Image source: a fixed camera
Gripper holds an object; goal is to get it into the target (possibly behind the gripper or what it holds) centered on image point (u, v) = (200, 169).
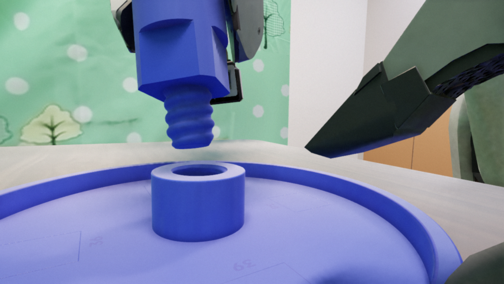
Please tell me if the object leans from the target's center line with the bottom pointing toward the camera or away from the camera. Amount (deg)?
toward, 13 deg

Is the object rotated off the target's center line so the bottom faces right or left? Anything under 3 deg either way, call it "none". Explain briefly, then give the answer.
Bottom at (192, 146)
50 mm back along its center line: (182, 42)
If it were straight, that would be at (191, 33)
The difference has a component of 9.7 px left
At about 2.25 px/mm, that's 9.7 / 2.25 = 4.3 mm
Its top leans asin(4.3 / 50) = 5° that way, so its bottom points right
=> right
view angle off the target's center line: 78 deg
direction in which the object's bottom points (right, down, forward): [0.11, 0.99, -0.10]
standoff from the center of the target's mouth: 11.4 mm
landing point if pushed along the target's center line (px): (192, 171)
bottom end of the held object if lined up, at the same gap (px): (200, 145)
